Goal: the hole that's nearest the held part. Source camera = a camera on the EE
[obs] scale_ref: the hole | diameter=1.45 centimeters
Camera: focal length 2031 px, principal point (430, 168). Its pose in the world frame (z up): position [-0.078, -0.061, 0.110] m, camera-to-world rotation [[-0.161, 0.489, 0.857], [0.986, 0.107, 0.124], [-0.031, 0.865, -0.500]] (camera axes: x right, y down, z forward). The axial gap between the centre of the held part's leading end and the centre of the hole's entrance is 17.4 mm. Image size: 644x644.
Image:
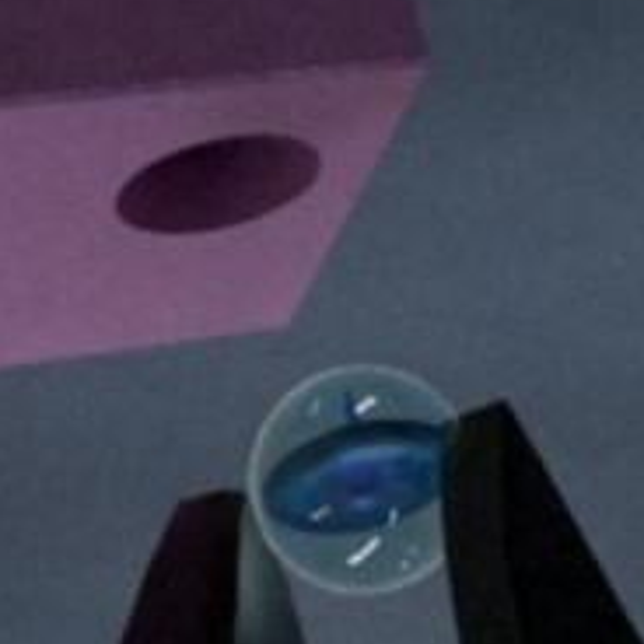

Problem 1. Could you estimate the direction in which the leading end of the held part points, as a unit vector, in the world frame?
[0.22, -0.23, -0.95]
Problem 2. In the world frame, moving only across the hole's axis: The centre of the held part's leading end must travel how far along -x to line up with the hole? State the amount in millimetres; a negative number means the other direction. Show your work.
Move right ≈ -4.4 mm, along [-0.20, 0.94, -0.29]
Move farther from the camera ≈ 3.2 mm, along [0.98, 0.18, -0.10]
x: -4.4 × -0.2 + 3.2 × 0.98 = 4.0 mm
So: -4.0
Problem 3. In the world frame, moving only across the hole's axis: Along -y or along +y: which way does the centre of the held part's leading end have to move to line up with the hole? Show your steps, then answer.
Move right ≈ -4.4 mm, along [-0.20, 0.94, -0.29]
Move farther from the camera ≈ 3.2 mm, along [0.98, 0.18, -0.10]
y: -4.4 × 0.94 + 3.2 × 0.18 = -3.6 mm
So: -y
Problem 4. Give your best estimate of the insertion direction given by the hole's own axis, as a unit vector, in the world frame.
[-0.04, -0.30, -0.95]
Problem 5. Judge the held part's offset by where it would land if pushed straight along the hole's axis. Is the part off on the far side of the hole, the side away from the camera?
No
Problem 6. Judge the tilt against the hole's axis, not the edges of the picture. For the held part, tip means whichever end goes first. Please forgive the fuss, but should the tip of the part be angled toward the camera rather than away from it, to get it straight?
Yes
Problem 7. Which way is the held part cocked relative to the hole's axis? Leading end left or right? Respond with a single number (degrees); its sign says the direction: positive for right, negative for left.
1
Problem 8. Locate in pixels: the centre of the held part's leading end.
(339, 388)
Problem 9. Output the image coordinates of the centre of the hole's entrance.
(219, 186)
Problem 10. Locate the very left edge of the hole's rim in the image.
(115, 212)
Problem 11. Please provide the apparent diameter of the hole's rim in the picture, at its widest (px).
212 px
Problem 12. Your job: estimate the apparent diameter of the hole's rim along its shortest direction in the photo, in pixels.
88 px
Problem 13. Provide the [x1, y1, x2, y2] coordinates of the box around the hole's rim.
[114, 134, 321, 234]
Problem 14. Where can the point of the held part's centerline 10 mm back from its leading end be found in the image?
(373, 520)
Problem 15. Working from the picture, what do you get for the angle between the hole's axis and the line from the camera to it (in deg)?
65°
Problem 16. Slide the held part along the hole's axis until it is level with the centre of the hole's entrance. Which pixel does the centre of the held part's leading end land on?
(276, 151)
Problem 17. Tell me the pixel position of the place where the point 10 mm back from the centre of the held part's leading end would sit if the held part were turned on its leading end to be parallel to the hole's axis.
(378, 536)
